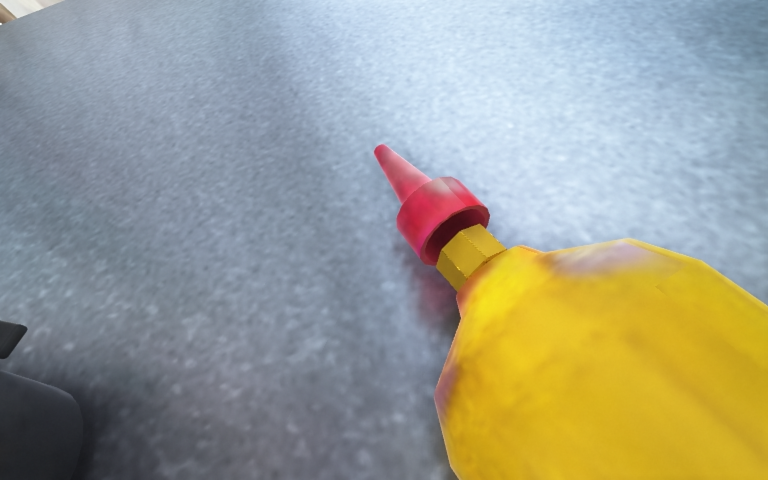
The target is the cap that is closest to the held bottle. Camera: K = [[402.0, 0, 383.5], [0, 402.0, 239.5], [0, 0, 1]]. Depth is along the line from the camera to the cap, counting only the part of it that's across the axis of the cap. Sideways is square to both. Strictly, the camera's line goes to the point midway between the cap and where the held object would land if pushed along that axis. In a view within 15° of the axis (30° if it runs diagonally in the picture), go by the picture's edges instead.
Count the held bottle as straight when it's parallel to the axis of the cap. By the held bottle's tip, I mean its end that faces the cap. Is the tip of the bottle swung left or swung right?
It's swung left.

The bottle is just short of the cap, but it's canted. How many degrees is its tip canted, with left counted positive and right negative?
+4°

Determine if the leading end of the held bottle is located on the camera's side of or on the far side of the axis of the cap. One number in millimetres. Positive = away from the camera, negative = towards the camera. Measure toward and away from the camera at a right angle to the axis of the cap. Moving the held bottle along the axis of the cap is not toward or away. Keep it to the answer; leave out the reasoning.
2.1

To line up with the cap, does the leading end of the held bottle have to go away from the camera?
No

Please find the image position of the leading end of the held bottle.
x=462, y=249

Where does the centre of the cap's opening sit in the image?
x=455, y=236

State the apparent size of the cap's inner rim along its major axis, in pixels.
72 px

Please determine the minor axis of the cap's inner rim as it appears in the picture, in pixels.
35 px

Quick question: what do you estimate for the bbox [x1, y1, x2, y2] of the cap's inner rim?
[424, 209, 484, 261]

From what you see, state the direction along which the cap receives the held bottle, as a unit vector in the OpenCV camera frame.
[-0.46, -0.68, 0.57]

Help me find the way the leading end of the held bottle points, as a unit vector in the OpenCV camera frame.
[-0.52, -0.64, 0.57]

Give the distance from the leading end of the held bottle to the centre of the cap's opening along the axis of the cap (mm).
2.8 mm

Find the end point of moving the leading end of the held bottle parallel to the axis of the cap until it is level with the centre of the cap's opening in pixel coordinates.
x=455, y=241
